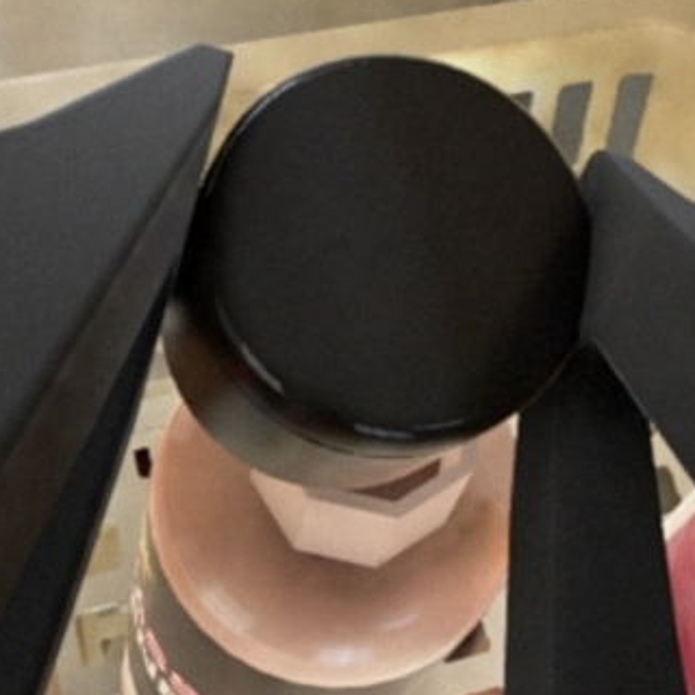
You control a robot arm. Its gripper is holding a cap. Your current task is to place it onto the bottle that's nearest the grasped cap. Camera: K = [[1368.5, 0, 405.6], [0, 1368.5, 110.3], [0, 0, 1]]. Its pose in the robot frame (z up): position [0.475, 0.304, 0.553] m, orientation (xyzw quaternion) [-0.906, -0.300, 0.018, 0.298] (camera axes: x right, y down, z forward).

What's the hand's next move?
Swing the cap's top 7.3 deg left and 9.2 deg farther from the camera, pivoting on its lower end. Shift the cap 5.4 mm right and 4.9 mm farther from the camera. Then guide it straight on.

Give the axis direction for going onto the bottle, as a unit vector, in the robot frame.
[0.00, 0.00, -1.00]

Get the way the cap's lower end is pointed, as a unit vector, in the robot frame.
[-0.17, 0.11, -0.98]

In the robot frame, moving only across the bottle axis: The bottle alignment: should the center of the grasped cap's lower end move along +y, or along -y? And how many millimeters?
6.5 mm +y

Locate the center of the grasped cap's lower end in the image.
(335, 311)

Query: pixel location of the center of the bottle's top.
(375, 404)

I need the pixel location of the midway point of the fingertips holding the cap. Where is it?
(390, 175)

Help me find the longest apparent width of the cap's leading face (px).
348

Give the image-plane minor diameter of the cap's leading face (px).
334

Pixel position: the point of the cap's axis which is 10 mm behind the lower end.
(361, 275)

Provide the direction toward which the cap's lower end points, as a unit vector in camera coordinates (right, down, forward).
[-0.23, 0.38, 0.90]

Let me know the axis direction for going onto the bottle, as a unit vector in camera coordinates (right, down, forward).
[-0.15, 0.55, 0.82]

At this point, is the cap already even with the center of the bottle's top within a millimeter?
No

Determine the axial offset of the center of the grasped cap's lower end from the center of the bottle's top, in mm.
26.6

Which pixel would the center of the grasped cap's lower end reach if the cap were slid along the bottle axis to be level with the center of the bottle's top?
(305, 436)
